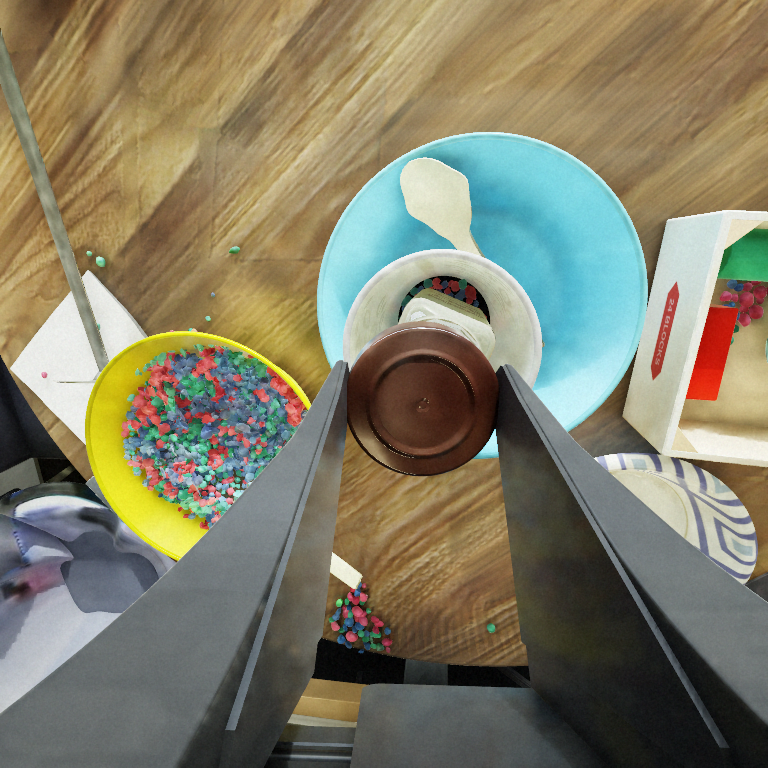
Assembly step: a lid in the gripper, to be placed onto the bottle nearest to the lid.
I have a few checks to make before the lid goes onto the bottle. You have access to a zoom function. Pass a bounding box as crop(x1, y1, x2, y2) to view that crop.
crop(300, 240, 530, 470)
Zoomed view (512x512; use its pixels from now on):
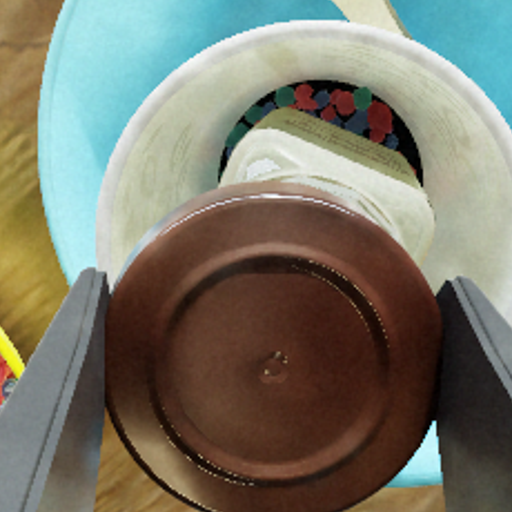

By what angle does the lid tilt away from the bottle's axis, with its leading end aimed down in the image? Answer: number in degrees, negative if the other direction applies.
2

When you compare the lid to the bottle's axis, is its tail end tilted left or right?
Right

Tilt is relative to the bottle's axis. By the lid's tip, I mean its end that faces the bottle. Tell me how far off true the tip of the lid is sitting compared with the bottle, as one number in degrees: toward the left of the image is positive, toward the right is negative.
8°

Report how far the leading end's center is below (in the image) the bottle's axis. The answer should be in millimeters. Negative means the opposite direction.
-2.2

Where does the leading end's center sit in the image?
[265, 342]

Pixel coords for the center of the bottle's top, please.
[296, 296]

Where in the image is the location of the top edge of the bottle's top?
[300, 183]

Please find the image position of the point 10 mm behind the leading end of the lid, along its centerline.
[271, 364]

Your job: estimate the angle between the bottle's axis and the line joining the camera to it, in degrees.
15

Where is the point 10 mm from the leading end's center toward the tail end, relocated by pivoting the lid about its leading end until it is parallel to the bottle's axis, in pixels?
[260, 366]

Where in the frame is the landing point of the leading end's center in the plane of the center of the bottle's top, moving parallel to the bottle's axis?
[281, 283]
